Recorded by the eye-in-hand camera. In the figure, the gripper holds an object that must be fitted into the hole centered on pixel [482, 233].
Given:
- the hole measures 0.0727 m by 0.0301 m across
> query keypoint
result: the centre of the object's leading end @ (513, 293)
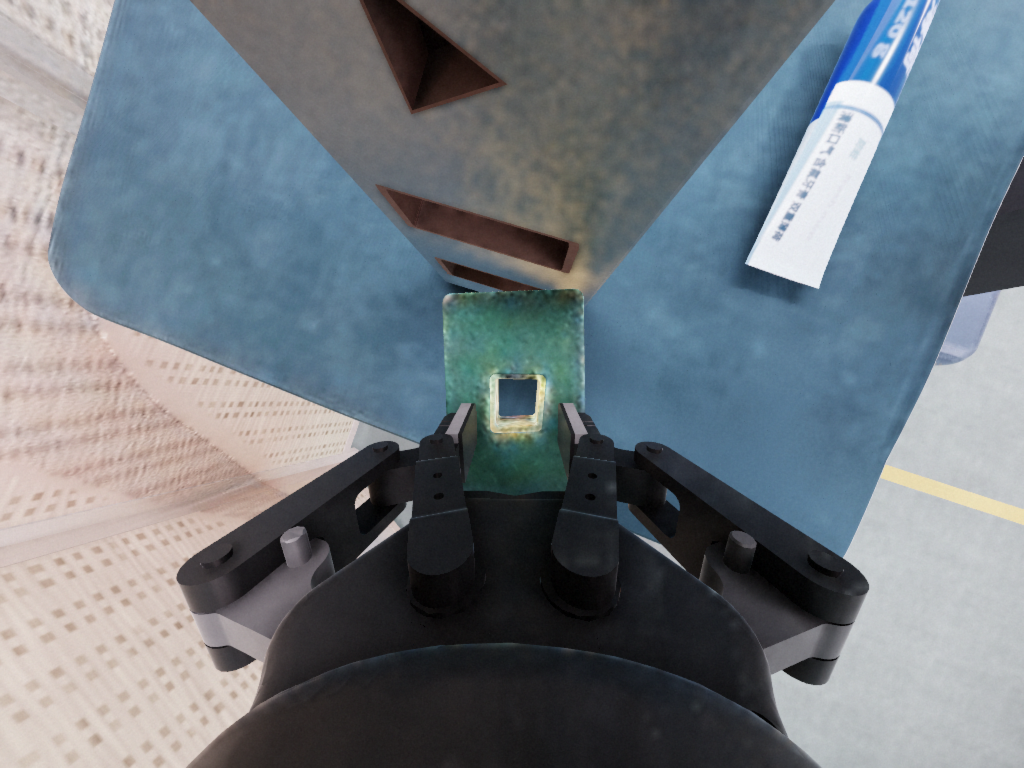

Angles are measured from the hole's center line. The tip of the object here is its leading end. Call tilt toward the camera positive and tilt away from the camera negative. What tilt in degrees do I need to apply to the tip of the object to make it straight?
-2°

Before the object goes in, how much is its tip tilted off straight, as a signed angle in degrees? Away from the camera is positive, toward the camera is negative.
-2°

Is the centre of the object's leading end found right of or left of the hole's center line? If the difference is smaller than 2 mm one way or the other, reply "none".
right

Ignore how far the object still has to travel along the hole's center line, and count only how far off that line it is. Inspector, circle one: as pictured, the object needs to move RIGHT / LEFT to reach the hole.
Left

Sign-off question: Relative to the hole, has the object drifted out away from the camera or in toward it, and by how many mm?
Out away from the camera, 29.3 mm

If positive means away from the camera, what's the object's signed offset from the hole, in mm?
+29.3 mm

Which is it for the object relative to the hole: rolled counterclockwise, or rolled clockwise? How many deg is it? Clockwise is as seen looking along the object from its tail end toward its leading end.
clockwise, 3°

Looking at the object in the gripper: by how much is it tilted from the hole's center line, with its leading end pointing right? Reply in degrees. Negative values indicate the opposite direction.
-19

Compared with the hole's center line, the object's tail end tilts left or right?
right

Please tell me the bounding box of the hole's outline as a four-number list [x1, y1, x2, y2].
[384, 188, 570, 270]

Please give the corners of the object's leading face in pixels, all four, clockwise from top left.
(444, 291), (581, 287), (572, 295), (456, 299)

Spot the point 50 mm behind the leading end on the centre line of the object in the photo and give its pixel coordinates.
(515, 387)

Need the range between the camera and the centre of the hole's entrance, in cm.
14.4 cm

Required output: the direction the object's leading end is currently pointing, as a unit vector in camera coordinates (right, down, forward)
[-0.02, -0.99, -0.14]

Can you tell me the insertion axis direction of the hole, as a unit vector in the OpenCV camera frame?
[0.30, -0.95, -0.05]

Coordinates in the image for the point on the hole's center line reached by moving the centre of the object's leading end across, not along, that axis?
(473, 262)

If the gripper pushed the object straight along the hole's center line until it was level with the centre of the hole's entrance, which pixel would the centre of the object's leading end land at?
(520, 270)

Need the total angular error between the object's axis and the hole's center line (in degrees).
20°
